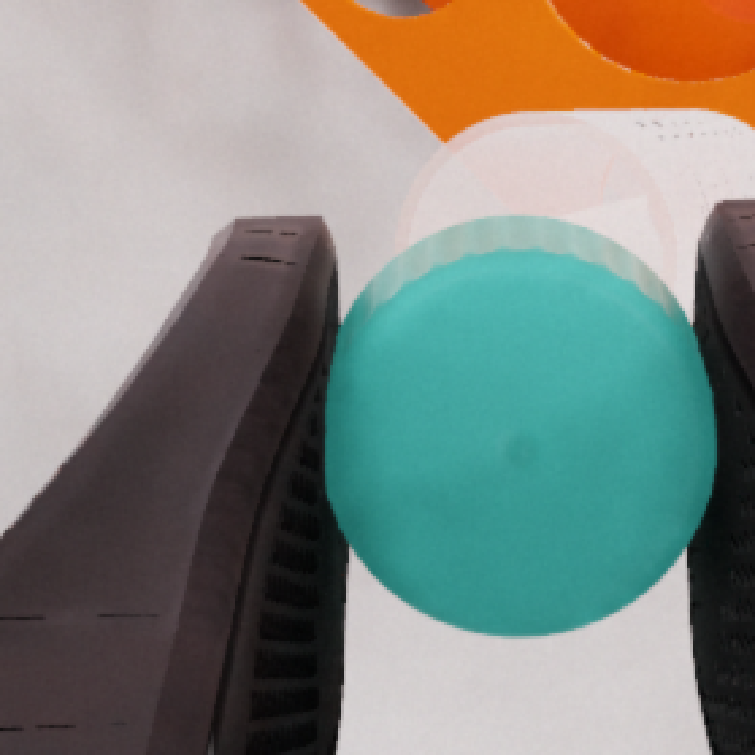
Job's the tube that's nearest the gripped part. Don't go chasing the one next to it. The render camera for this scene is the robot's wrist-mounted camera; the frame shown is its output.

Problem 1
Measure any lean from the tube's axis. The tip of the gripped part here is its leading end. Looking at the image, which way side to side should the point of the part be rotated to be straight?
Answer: Right

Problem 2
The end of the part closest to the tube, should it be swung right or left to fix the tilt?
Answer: It should be swung right.

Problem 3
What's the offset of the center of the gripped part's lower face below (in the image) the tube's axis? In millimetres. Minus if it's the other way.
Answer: +8

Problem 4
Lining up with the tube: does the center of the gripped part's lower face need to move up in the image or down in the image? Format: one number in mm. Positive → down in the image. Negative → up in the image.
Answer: -8

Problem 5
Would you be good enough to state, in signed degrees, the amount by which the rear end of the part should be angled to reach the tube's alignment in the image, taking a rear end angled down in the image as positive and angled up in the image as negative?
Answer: -4°

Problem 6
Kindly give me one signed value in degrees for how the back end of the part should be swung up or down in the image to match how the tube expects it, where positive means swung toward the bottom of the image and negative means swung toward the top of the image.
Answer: -4°

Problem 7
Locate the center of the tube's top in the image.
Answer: (533, 256)

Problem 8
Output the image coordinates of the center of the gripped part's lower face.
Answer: (516, 403)

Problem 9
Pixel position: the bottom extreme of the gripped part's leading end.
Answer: (515, 590)

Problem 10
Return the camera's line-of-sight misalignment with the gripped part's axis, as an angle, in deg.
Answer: 13°

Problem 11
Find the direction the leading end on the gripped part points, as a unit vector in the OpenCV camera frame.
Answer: [-0.02, -0.11, 0.99]

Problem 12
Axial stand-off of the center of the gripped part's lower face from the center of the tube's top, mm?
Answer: Hard to tell when looking along the axis: probably 1 to 14 mm. A look from the side would help.

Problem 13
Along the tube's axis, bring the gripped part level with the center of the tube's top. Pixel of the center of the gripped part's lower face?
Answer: (540, 388)
